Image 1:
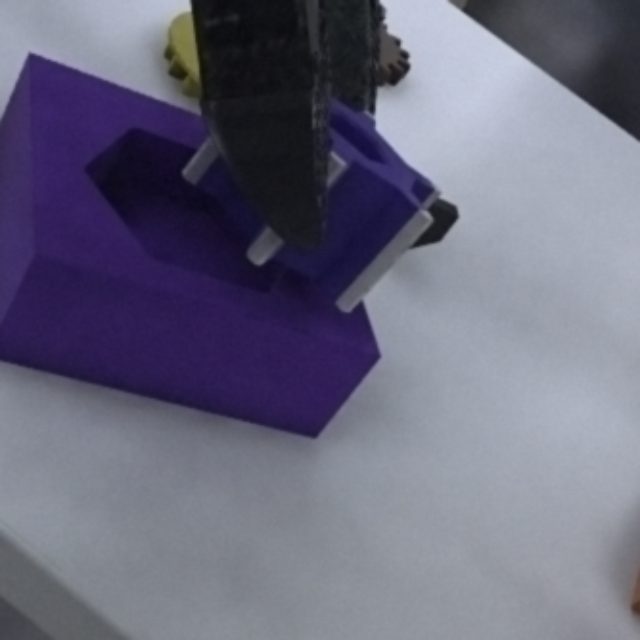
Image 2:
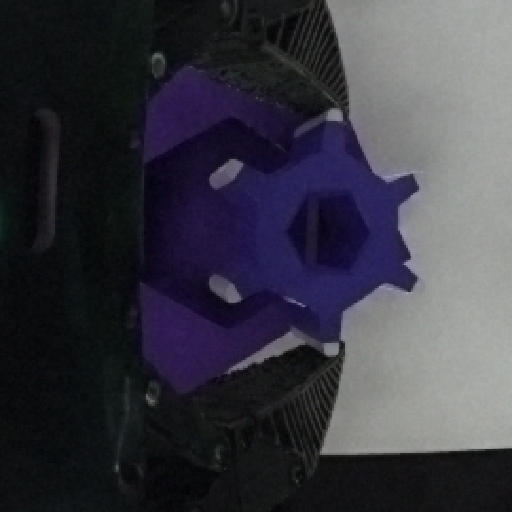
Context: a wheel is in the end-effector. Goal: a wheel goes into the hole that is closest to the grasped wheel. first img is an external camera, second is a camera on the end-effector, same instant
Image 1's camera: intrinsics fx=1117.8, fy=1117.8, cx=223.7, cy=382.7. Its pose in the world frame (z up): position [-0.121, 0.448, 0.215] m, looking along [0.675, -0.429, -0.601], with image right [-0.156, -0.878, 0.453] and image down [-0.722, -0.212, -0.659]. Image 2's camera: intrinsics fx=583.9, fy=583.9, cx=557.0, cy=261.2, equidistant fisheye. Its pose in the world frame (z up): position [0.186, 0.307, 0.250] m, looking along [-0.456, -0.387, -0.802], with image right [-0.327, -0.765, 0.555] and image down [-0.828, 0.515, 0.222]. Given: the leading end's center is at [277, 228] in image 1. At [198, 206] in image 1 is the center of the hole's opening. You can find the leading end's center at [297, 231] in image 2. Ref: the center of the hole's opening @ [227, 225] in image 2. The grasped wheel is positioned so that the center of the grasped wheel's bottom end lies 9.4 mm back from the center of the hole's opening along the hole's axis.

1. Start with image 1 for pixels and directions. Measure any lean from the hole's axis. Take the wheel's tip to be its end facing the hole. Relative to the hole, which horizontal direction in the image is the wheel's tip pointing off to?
Left

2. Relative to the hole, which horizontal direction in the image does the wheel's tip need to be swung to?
Right

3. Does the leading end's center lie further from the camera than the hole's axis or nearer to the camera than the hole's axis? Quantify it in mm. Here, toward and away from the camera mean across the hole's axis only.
nearer, 2 mm

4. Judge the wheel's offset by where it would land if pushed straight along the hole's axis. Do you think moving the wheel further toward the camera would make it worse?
Yes

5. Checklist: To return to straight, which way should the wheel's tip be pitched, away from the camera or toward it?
The tip should be pitched 10° away from the camera.

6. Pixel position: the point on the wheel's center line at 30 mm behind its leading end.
[340, 152]

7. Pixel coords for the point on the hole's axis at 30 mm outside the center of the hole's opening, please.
[243, 129]

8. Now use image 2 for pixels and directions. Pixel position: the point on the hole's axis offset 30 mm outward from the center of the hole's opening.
[231, 242]

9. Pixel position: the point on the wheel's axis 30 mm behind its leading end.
[323, 232]

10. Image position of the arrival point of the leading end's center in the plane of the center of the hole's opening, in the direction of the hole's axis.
[293, 227]

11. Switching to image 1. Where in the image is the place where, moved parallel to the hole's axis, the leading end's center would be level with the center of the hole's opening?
[262, 250]

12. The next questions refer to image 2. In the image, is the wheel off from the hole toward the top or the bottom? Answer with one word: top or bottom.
bottom

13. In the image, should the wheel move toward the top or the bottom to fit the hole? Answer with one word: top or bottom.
top
